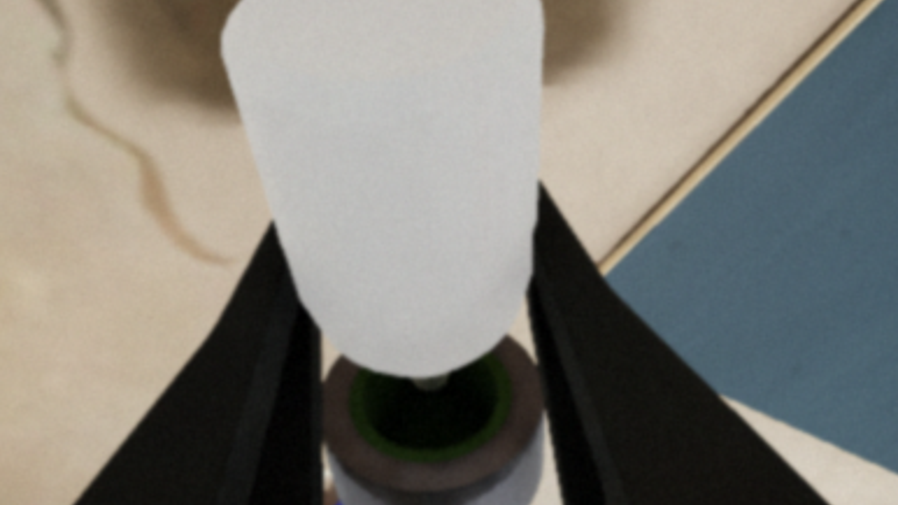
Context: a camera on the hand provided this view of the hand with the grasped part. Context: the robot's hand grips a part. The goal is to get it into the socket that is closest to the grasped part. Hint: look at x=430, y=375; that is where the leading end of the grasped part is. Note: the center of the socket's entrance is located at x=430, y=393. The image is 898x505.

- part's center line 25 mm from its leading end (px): x=419, y=294
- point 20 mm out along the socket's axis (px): x=421, y=320
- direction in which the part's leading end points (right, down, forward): [0.06, 0.67, 0.74]
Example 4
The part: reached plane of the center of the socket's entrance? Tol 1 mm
yes
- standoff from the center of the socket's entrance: 0.5 mm
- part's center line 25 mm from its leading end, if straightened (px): x=419, y=281
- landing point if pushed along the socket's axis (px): x=430, y=376
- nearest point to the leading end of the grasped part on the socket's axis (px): x=430, y=391
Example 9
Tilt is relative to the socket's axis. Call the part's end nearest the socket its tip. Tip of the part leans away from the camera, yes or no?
Yes
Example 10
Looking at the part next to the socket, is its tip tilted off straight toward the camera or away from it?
Its tip is tilted off away from the camera.
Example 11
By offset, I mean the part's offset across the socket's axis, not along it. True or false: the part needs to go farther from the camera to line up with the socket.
False
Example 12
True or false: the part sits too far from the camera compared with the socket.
True
